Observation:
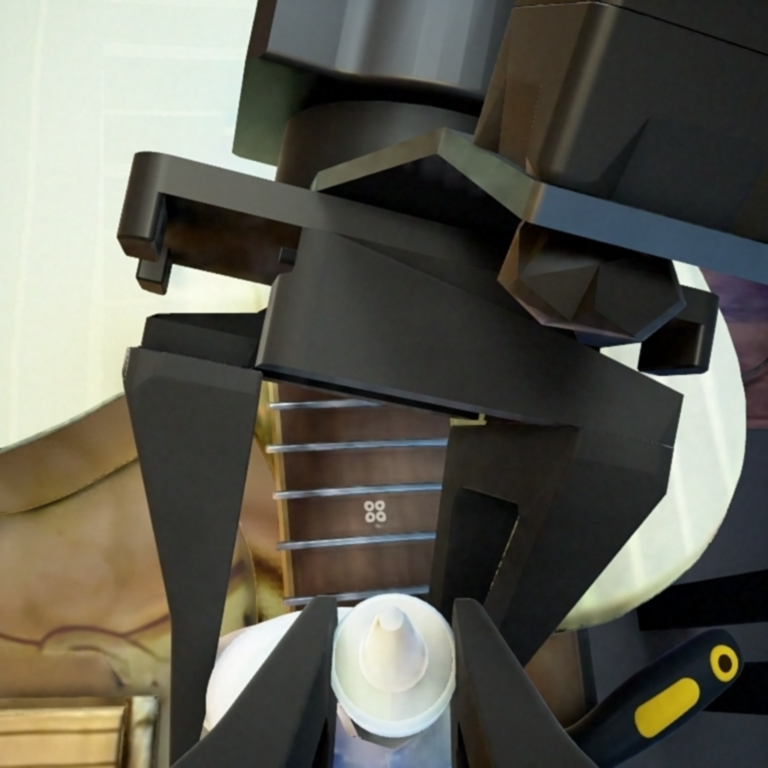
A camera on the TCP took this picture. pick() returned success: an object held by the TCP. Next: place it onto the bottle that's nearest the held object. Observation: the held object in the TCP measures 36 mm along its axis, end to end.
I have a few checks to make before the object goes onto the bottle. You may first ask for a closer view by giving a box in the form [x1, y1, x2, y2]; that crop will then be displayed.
[220, 398, 590, 768]
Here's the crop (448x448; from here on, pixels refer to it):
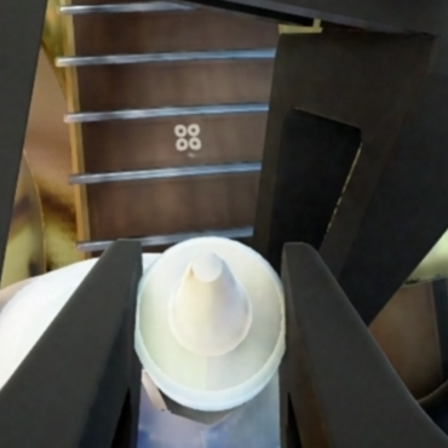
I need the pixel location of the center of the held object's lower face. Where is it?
(210, 330)
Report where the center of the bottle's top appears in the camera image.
(204, 365)
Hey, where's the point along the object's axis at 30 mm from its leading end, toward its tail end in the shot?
(207, 279)
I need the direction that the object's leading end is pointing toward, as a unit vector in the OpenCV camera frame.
[0.02, 0.45, 0.89]
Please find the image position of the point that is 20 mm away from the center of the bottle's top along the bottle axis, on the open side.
(260, 370)
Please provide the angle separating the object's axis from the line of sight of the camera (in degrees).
7.9°
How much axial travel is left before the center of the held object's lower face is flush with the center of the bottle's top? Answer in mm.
3.9 mm
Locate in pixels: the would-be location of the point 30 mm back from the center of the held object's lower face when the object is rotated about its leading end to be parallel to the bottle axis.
(308, 329)
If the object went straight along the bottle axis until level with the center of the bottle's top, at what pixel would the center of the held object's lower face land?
(201, 330)
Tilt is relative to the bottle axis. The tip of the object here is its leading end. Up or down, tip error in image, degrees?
Down 6.9°
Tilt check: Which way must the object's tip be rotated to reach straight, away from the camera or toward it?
The tip must be rotated 16.6° toward the camera.
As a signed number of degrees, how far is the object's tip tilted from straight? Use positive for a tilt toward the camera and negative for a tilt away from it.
-16.6°
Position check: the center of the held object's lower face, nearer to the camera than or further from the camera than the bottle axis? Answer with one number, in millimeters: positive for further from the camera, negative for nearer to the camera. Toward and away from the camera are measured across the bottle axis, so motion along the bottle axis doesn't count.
-0.5
